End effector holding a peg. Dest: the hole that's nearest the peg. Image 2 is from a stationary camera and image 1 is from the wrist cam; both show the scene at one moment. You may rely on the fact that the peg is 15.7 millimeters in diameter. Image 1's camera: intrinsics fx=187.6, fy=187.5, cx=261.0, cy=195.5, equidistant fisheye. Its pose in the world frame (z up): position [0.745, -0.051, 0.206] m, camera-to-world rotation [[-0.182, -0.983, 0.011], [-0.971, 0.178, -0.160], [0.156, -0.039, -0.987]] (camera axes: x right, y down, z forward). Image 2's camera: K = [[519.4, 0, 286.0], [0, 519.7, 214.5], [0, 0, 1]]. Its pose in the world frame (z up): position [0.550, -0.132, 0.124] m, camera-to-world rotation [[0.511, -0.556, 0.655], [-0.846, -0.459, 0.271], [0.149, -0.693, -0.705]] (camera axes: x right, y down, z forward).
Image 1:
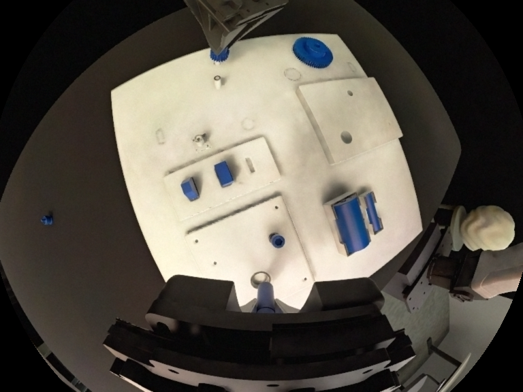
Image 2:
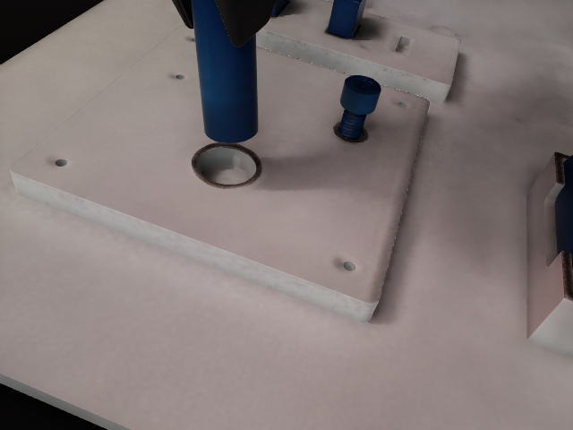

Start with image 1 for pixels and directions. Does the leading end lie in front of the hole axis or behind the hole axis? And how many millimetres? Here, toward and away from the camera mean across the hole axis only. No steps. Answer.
2.8 mm behind

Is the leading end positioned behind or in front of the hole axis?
behind

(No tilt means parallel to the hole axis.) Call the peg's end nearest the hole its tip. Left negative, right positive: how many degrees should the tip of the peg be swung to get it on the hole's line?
-10°

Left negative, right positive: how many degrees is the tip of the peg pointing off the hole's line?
10°

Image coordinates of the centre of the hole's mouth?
(260, 280)

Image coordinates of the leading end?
(265, 288)

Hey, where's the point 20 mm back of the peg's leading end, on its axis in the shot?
(265, 297)

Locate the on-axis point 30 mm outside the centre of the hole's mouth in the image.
(265, 292)

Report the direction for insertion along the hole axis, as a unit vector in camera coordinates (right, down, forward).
[-0.16, 0.04, 0.99]

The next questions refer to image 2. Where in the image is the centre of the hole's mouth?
(227, 164)

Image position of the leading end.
(231, 130)

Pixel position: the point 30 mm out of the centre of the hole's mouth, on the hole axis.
(234, 82)

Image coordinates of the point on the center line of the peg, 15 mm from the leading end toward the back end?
(228, 82)

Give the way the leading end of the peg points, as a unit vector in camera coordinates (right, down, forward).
[-0.01, 0.77, 0.63]

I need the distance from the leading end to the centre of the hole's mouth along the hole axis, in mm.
15.9

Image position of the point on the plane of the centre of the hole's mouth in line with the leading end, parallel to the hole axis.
(227, 171)

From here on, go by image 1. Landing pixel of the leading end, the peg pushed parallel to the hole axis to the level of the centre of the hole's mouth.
(263, 282)
